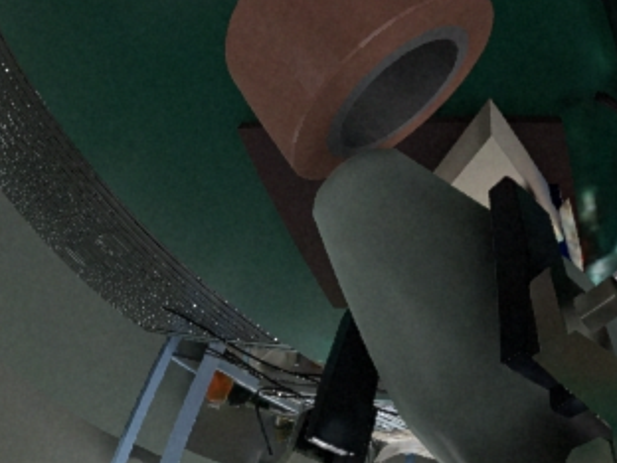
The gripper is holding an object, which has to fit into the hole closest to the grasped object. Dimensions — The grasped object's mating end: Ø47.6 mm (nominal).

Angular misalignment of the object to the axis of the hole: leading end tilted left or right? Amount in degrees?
right, 1°
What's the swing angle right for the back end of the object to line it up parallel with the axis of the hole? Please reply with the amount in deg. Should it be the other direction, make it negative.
1
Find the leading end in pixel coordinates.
[344, 166]
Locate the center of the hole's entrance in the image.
[402, 96]
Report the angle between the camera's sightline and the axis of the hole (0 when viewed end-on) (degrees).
70°
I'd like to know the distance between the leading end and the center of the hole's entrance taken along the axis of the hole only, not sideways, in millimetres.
5.5 mm
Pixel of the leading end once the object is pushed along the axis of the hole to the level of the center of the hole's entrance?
[334, 154]
